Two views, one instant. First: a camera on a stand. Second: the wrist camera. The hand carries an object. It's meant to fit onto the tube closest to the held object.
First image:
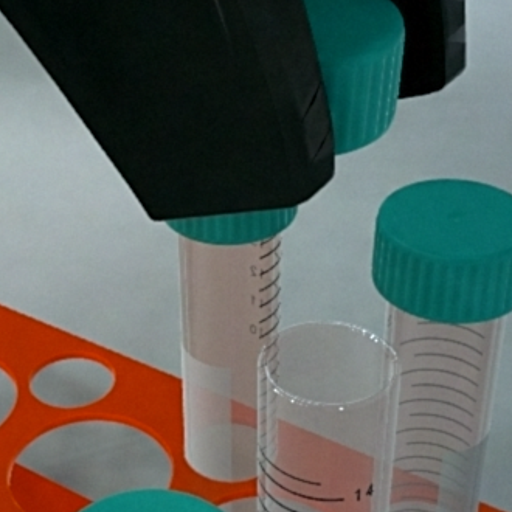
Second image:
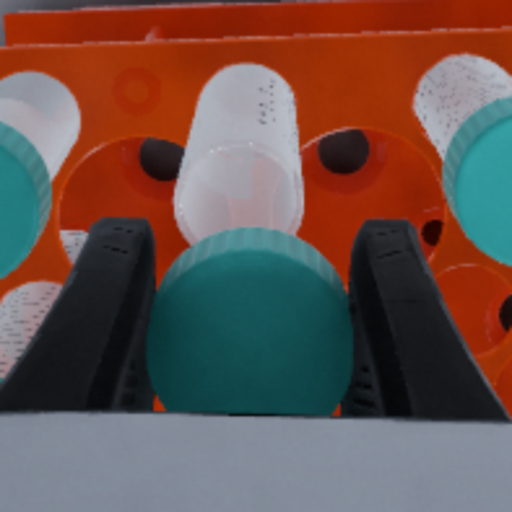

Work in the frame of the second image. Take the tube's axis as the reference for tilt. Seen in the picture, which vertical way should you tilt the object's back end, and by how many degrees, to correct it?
Down, 3°

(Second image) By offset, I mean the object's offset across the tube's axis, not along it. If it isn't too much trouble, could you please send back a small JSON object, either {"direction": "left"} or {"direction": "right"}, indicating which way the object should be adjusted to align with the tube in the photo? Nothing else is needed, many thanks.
{"direction": "left"}

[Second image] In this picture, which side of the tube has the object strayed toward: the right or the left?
It has strayed toward the right.

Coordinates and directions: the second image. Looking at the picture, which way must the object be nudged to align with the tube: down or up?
Up
